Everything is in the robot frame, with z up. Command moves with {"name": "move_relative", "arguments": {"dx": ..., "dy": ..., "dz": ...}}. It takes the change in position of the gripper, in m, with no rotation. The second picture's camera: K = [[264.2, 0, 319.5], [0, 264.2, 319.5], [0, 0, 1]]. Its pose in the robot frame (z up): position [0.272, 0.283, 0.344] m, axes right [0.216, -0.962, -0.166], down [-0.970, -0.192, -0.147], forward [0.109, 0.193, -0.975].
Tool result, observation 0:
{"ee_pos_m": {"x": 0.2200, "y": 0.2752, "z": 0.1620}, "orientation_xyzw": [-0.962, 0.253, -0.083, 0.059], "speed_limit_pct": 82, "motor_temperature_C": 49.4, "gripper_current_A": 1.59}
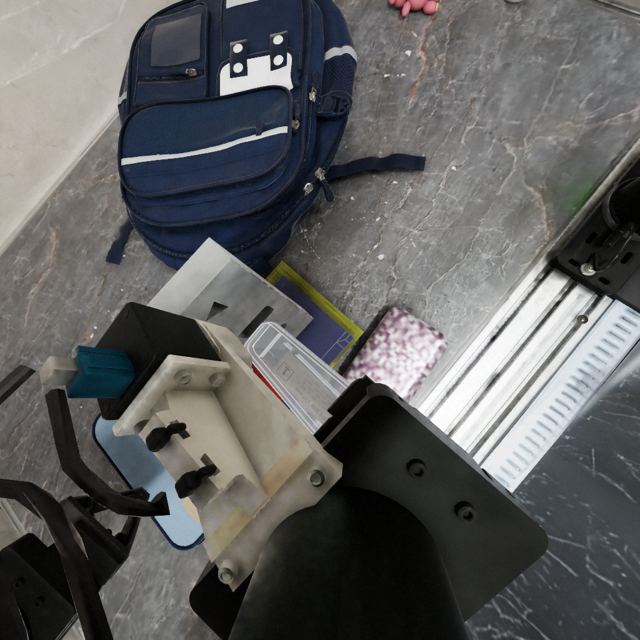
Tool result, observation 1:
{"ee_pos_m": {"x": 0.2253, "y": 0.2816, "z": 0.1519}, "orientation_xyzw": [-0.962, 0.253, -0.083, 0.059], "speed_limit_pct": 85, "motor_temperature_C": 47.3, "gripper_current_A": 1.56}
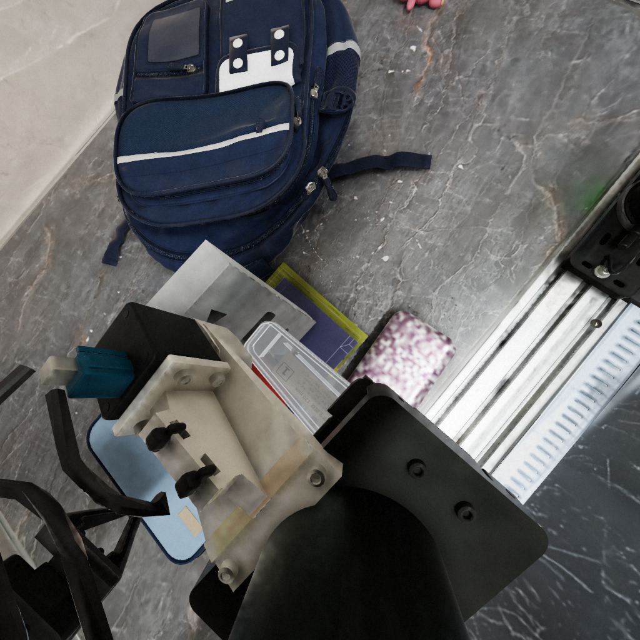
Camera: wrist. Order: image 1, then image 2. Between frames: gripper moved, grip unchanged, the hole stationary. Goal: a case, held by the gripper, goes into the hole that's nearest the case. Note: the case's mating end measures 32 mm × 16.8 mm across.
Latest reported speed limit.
85%
